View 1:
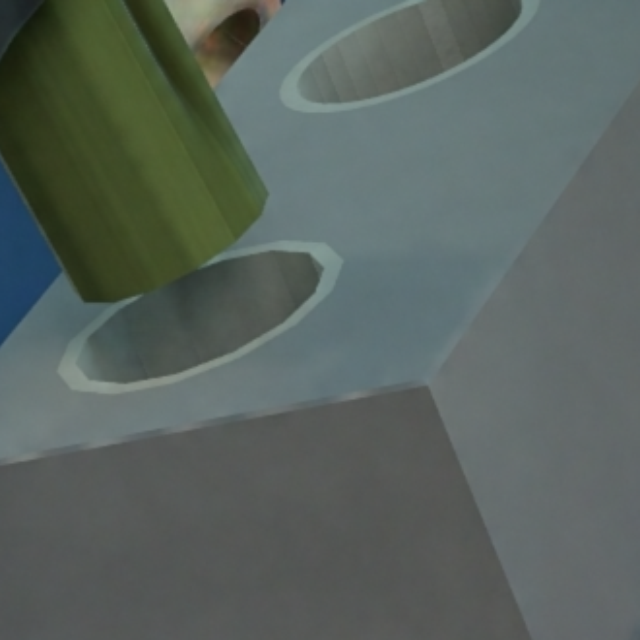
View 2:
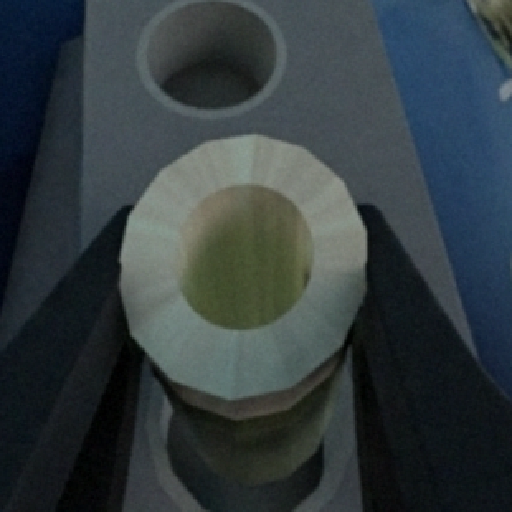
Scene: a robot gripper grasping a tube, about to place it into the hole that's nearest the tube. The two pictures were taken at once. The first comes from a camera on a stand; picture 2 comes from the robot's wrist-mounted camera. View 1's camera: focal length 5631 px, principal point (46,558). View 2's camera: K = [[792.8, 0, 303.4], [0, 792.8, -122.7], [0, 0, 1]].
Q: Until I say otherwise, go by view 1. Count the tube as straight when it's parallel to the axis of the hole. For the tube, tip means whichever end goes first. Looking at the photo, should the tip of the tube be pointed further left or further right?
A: It should be pointed further left.

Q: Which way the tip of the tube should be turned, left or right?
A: It should be turned to the left.

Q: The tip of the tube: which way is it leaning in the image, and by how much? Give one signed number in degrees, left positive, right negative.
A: -6°
